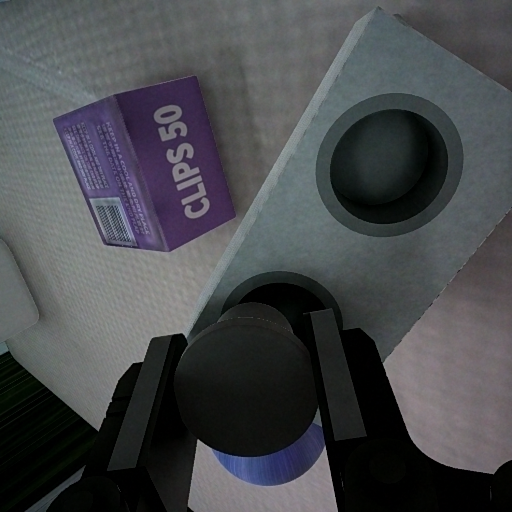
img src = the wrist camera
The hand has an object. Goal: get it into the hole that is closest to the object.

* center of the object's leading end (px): [253, 338]
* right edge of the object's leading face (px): [293, 343]
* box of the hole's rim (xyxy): [231, 282, 330, 367]
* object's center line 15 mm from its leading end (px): [249, 366]
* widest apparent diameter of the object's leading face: 81 px
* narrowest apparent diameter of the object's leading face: 74 px
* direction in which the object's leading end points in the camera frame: [0.06, -0.25, 0.97]
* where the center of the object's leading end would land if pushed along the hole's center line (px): [254, 334]
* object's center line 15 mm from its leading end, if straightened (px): [248, 374]

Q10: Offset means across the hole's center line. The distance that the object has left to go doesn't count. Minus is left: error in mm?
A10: -6.8 mm

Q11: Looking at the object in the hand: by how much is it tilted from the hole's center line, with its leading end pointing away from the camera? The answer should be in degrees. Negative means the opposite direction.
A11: +8.4

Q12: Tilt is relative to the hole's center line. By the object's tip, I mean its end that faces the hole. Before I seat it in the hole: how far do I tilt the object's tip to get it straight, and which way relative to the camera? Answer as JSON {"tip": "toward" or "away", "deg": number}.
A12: {"tip": "toward", "deg": 8.4}

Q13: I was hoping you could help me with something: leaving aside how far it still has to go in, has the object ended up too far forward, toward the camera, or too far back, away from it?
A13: back

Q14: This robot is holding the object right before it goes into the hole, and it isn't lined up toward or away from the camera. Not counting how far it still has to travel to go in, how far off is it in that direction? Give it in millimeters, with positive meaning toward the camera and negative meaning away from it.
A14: -3.3 mm
